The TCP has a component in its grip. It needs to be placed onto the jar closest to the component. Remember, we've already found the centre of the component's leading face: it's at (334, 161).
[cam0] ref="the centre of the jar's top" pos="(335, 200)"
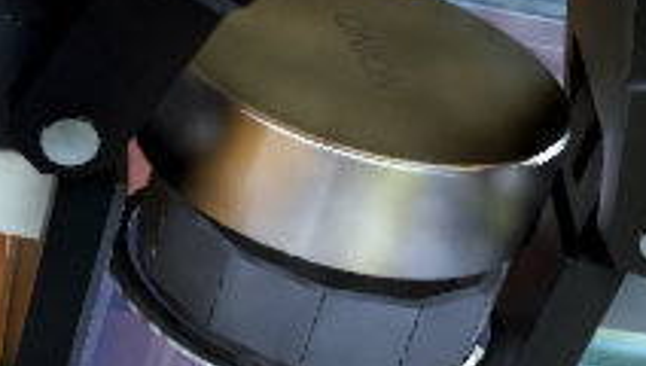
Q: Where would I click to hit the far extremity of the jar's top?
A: (361, 124)
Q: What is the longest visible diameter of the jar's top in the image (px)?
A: 368 px
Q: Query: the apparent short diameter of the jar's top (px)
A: 171 px
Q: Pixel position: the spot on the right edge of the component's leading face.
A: (535, 226)
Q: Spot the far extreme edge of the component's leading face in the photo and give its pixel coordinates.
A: (363, 77)
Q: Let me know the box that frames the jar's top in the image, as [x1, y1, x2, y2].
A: [158, 106, 510, 306]
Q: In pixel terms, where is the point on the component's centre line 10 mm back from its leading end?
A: (361, 77)
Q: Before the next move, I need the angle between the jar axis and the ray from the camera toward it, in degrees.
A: 62°
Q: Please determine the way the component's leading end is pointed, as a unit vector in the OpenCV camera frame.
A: [-0.24, 0.83, 0.50]
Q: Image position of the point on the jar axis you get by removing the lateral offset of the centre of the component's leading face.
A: (339, 188)
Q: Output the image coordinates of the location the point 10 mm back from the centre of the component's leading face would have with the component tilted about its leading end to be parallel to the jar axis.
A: (362, 77)
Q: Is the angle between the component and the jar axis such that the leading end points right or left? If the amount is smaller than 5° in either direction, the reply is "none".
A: none
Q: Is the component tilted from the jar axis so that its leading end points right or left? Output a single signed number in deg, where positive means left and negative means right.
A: -1
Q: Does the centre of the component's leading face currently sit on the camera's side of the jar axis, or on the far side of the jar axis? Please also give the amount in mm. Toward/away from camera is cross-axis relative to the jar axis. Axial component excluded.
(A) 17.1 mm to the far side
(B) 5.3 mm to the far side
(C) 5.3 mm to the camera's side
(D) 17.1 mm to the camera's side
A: B
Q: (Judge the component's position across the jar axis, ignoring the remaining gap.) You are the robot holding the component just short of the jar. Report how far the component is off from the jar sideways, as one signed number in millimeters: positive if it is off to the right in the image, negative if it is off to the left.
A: -1.4 mm
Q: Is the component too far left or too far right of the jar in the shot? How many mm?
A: Left, 1.4 mm
